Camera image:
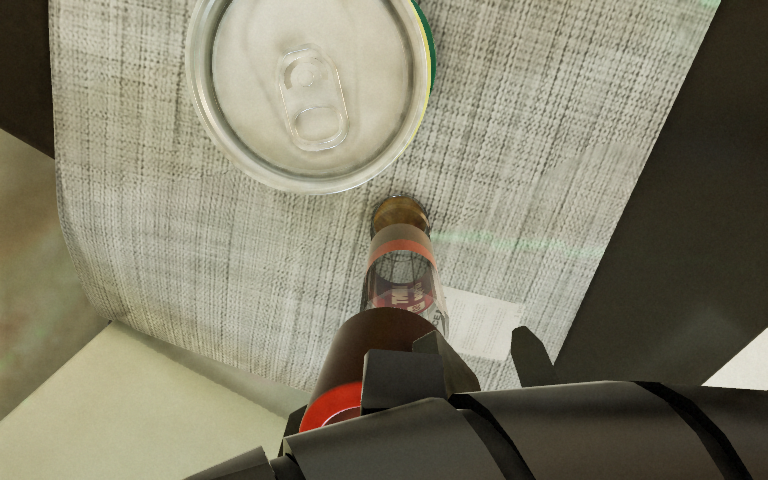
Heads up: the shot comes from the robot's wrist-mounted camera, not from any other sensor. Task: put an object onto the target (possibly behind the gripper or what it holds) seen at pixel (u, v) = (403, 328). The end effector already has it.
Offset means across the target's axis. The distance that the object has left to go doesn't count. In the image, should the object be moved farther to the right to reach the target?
Yes
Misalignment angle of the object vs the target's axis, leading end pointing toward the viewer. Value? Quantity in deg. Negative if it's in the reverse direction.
-3
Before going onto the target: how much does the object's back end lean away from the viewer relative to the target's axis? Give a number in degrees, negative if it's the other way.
-3
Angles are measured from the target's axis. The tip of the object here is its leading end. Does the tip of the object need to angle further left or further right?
Further left
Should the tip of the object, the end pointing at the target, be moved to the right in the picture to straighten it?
No
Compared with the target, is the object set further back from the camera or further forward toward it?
Further forward
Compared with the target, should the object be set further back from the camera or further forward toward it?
Further back
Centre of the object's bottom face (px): (390, 362)
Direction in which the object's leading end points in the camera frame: [0.12, -0.30, 0.95]
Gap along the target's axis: 2.1 cm
